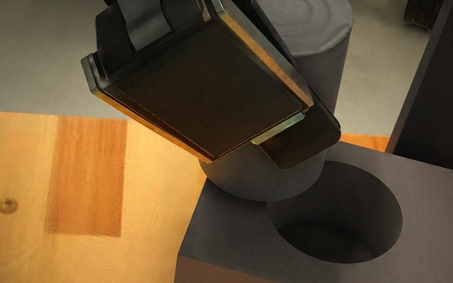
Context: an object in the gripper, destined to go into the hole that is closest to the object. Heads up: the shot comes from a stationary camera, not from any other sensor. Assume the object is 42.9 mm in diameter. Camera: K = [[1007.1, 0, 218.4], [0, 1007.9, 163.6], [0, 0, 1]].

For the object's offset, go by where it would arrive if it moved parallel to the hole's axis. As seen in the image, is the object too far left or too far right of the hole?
Too far left
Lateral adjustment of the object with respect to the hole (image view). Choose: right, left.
Right
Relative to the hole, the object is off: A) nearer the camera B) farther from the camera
B
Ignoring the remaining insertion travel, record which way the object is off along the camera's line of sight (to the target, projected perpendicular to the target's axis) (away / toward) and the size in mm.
Away, 13.4 mm
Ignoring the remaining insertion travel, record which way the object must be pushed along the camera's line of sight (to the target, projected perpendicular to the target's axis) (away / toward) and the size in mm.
Toward, 13.4 mm
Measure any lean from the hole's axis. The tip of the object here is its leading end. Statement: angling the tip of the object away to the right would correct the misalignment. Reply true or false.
false
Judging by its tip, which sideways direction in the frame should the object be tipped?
Left
